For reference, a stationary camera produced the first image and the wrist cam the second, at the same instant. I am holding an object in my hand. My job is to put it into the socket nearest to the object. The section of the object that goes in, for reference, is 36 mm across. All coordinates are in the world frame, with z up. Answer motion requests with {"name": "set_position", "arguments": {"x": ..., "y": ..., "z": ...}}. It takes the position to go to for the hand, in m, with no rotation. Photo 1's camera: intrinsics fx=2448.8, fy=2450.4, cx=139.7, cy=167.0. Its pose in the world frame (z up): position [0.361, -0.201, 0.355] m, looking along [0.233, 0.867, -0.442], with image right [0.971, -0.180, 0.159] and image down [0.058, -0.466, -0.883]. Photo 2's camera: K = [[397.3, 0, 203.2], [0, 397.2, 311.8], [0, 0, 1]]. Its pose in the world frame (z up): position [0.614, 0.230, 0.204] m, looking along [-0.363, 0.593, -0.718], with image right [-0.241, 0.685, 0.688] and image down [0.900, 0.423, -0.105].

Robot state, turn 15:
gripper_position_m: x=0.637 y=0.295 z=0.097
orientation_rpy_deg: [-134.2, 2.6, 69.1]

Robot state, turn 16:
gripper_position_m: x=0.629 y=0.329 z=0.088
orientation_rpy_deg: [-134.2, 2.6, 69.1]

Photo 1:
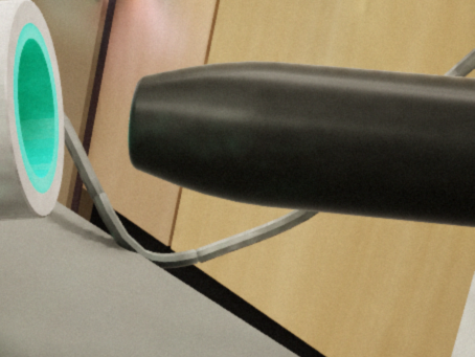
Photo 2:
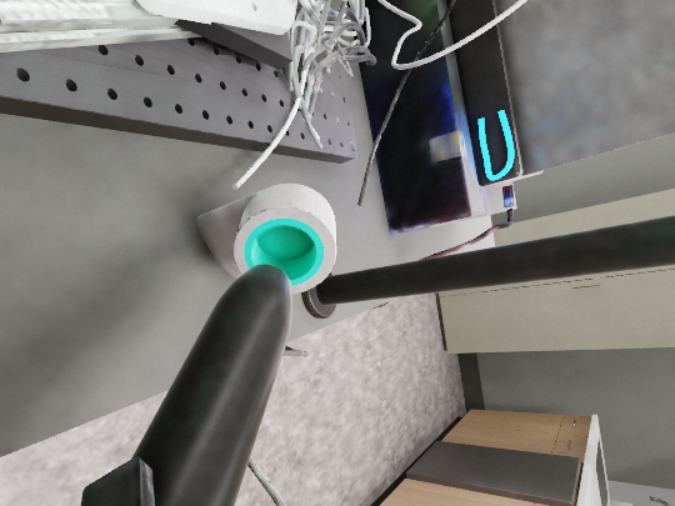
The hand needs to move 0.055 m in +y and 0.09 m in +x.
{"name": "set_position", "arguments": {"x": 0.719, "y": 0.384, "z": 0.088}}

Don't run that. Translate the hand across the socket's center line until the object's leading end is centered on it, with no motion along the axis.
{"name": "set_position", "arguments": {"x": 0.628, "y": 0.331, "z": 0.093}}
